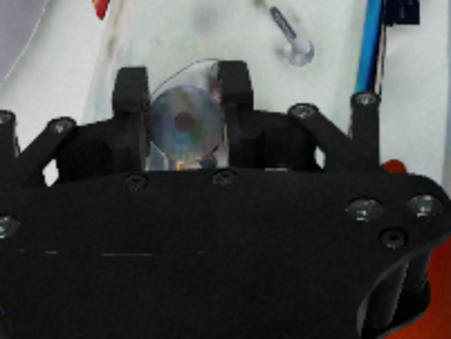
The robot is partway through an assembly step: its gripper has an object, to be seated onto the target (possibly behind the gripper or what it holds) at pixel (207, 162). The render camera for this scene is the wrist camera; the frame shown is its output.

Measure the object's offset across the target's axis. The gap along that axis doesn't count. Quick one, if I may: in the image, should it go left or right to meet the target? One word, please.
right

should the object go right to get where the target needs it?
yes

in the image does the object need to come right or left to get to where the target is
right

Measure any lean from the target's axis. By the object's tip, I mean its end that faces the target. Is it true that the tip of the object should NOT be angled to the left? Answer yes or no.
yes

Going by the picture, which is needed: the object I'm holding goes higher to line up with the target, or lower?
lower
